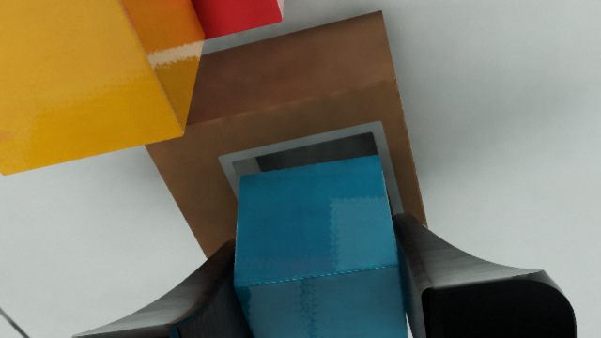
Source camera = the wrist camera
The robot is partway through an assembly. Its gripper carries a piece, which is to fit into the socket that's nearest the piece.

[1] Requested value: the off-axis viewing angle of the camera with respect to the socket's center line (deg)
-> 43 degrees
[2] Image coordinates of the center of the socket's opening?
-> (318, 198)
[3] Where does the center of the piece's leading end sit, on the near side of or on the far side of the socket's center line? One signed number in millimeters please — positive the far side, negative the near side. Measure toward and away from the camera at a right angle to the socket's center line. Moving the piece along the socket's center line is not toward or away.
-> 3.5
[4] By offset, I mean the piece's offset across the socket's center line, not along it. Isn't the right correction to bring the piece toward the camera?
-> Yes
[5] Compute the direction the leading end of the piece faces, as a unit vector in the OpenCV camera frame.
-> [-0.03, -0.66, 0.75]
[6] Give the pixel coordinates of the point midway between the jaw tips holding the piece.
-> (324, 261)
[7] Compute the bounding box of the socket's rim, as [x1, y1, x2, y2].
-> [230, 131, 398, 255]
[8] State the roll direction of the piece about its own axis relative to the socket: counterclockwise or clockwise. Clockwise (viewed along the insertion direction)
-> Clockwise
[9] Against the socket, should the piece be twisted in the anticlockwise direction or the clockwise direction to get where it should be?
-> anticlockwise
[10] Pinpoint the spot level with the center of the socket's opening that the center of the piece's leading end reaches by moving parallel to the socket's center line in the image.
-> (319, 207)
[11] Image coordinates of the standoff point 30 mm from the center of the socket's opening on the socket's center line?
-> (321, 277)
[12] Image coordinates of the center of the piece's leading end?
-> (319, 213)
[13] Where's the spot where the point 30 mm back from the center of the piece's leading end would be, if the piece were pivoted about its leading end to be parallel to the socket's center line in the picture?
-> (322, 293)
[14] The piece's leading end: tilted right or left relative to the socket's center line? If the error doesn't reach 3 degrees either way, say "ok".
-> ok
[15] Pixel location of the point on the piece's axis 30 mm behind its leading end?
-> (325, 294)
